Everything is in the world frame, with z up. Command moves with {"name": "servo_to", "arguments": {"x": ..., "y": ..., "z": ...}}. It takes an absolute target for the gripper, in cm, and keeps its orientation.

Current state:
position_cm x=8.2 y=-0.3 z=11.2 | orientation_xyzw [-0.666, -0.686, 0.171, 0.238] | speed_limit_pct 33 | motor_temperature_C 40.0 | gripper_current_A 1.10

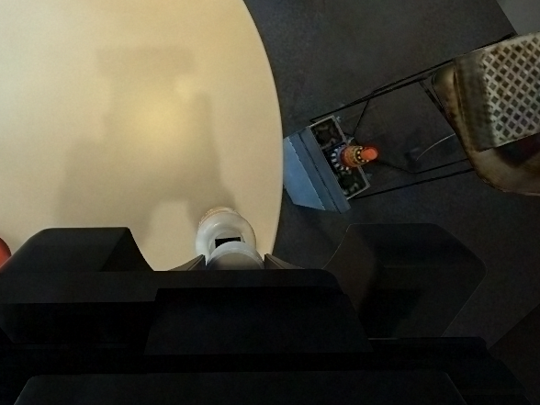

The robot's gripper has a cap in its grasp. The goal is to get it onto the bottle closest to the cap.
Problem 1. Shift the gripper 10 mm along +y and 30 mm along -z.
{"name": "servo_to", "arguments": {"x": 8.2, "y": 0.7, "z": 8.2}}
